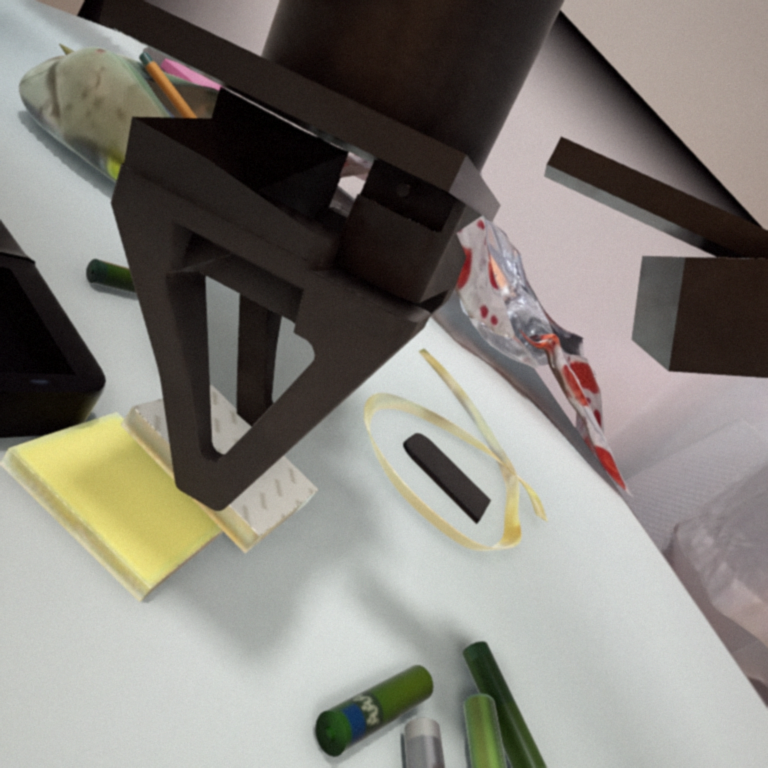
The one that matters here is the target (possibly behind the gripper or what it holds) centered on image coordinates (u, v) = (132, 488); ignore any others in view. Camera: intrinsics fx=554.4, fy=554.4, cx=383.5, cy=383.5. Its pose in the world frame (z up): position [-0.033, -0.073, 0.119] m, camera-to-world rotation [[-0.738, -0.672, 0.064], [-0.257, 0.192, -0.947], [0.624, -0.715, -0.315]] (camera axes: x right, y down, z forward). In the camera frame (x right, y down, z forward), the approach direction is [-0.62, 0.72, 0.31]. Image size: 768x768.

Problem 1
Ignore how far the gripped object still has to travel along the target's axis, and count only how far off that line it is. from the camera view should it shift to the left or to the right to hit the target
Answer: to the left
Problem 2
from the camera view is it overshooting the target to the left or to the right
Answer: to the right
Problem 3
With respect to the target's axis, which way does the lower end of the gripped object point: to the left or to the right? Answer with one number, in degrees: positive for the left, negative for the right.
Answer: -1
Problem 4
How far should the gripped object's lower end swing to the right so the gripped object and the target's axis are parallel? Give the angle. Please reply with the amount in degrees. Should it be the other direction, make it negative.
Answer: -1
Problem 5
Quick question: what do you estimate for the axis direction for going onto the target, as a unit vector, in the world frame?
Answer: [0.00, 0.00, -1.00]
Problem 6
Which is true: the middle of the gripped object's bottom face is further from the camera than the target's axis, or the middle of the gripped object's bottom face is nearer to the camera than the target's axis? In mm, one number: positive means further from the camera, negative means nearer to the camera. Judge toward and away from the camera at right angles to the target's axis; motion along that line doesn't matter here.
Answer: 14
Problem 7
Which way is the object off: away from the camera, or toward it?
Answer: away
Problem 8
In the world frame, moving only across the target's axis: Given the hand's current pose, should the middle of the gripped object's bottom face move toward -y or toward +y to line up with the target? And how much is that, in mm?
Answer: 18 mm +y
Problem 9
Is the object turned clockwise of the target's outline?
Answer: Yes.
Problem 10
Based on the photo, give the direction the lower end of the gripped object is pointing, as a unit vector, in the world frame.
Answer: [-0.01, -0.02, -1.00]
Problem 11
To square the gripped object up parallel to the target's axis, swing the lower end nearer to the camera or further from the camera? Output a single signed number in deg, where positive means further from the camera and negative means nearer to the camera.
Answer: -1
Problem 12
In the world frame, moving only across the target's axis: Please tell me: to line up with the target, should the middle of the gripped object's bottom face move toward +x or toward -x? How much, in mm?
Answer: 12 mm +x
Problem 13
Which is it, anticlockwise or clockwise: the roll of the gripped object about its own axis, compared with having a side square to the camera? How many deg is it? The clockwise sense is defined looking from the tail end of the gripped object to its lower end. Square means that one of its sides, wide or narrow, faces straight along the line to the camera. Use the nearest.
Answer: 16 deg clockwise
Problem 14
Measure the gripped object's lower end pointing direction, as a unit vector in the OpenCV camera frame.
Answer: [-0.61, 0.72, 0.33]
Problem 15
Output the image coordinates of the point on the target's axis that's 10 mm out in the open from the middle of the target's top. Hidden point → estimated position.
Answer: (149, 464)
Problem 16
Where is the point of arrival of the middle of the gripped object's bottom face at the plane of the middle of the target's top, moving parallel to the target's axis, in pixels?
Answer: (199, 493)
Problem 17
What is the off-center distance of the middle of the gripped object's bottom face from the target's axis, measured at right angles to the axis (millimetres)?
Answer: 22
